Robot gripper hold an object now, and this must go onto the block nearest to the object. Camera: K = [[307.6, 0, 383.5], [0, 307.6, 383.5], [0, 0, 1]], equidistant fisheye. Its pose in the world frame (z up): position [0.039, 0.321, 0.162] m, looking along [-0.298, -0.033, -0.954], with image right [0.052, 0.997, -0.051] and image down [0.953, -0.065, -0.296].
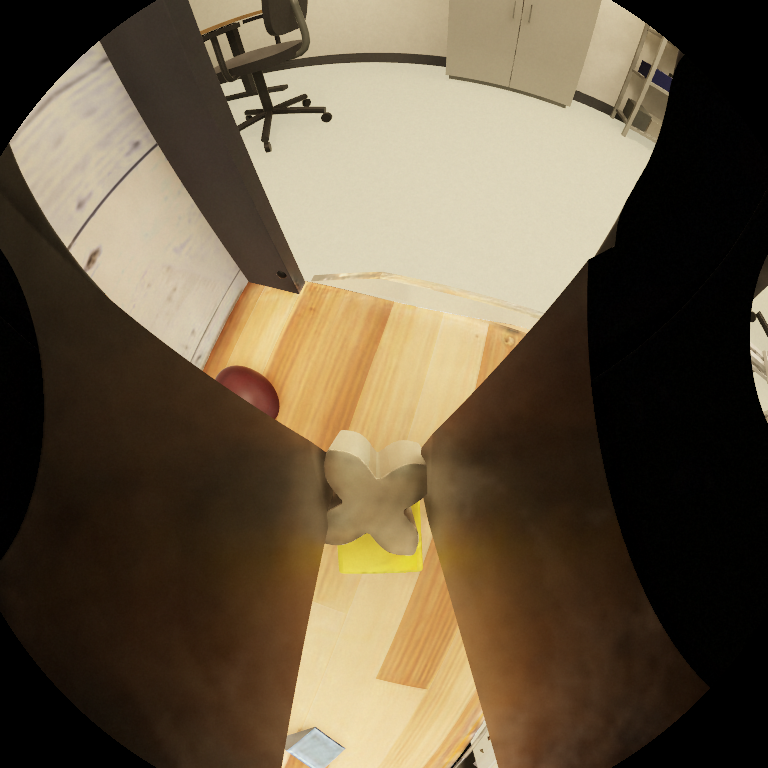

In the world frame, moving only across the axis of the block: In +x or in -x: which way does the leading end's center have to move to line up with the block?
+x
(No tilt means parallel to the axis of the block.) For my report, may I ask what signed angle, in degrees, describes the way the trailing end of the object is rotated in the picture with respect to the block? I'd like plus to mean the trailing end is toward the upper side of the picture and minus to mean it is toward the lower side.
-19°
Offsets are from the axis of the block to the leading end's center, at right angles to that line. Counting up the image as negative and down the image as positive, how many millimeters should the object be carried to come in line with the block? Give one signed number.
+20.1 mm
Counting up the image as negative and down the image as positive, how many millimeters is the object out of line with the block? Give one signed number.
-20.1 mm
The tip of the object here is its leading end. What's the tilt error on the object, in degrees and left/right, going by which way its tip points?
4° left
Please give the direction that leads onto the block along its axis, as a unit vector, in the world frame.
[0.00, 0.00, -1.00]
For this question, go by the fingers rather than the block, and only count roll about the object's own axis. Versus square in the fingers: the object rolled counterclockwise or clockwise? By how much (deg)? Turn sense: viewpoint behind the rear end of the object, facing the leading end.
clockwise, 13°
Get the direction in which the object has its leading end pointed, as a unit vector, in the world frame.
[-0.32, -0.06, -0.94]
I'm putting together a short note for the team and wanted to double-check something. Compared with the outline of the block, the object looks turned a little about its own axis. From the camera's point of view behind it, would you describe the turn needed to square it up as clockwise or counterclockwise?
Counterclockwise
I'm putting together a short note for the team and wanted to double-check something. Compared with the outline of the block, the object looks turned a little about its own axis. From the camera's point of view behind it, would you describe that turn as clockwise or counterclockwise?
Clockwise
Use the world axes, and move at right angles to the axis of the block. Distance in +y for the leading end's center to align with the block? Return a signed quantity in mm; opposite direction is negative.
-0.2
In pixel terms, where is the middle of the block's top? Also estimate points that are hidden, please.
[378, 533]
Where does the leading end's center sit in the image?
[373, 473]
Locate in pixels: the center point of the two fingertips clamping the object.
[371, 467]
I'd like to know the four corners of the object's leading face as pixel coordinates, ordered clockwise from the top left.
[339, 428], [420, 442], [405, 514], [328, 502]
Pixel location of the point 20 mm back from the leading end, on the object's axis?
[372, 499]
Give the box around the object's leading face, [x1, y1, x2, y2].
[328, 428, 420, 514]
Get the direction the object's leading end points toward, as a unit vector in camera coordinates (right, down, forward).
[-0.03, -0.02, 1.00]
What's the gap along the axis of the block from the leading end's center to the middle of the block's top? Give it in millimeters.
Unclear when looking along the axis: probably 7 to 18 mm. A look from the side would help.
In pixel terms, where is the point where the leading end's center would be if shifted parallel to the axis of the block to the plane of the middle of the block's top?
[375, 474]
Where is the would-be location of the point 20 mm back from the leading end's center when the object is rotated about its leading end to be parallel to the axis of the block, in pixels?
[366, 473]
